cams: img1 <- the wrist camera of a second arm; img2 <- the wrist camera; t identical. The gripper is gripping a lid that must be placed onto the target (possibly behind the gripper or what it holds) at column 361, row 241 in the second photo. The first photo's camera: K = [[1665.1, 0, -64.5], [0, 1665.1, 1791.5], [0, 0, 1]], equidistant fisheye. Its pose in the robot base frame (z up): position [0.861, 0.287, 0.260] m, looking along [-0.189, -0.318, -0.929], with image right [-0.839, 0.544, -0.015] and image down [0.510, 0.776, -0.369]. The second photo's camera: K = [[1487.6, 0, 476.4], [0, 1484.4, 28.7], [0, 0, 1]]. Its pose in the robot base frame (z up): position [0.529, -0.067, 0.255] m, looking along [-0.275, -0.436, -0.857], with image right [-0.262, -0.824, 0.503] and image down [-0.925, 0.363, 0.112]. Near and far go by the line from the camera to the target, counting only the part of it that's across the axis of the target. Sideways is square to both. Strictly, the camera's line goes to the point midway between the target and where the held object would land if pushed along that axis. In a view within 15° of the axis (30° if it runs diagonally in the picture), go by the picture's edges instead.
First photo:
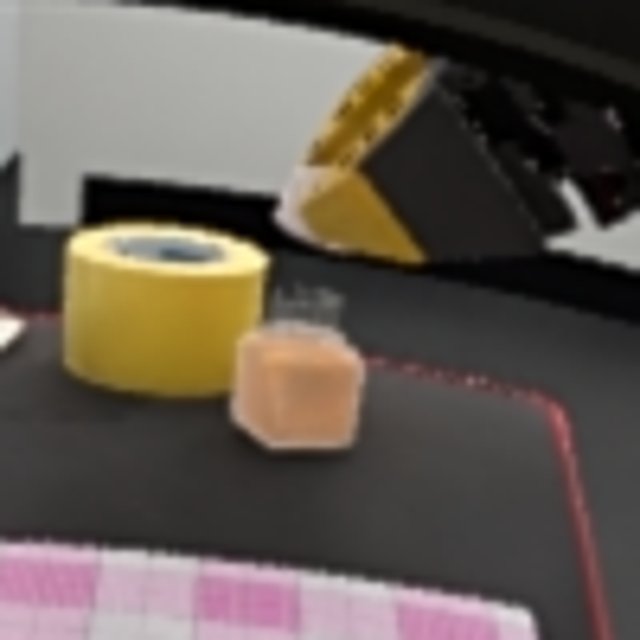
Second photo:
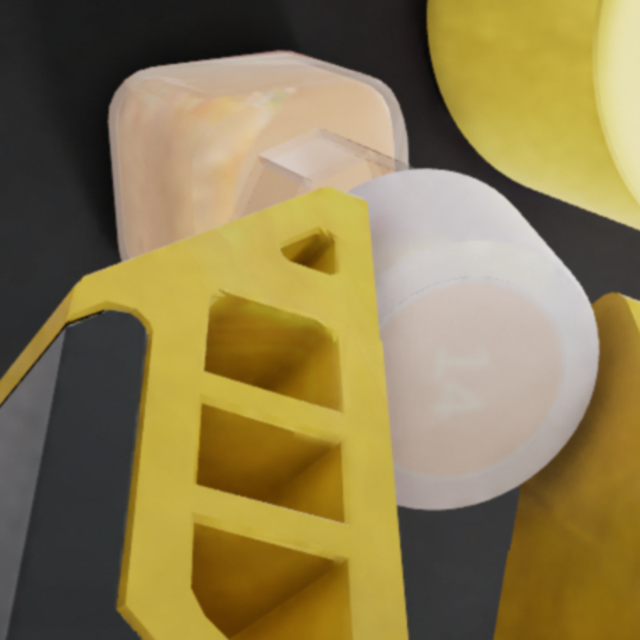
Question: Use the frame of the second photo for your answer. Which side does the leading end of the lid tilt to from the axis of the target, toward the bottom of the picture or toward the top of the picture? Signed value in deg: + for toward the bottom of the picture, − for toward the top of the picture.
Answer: -14

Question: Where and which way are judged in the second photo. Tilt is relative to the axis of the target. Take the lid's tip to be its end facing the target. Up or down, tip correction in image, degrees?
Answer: Down 14°

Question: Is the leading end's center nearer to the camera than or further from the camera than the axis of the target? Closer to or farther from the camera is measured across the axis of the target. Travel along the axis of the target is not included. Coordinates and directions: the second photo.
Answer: nearer

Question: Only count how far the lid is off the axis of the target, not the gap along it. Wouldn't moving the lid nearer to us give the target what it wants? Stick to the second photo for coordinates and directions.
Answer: No

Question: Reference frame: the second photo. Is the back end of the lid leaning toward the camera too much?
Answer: Yes

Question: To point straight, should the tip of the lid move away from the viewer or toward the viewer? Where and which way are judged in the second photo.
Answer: toward
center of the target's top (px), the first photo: (307, 296)
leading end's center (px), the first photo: (321, 230)
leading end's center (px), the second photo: (410, 295)
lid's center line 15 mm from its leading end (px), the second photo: (451, 363)
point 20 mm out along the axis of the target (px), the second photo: (441, 284)
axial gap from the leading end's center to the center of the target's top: 26.5 mm
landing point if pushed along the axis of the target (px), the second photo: (307, 236)
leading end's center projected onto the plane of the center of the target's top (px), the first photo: (312, 302)
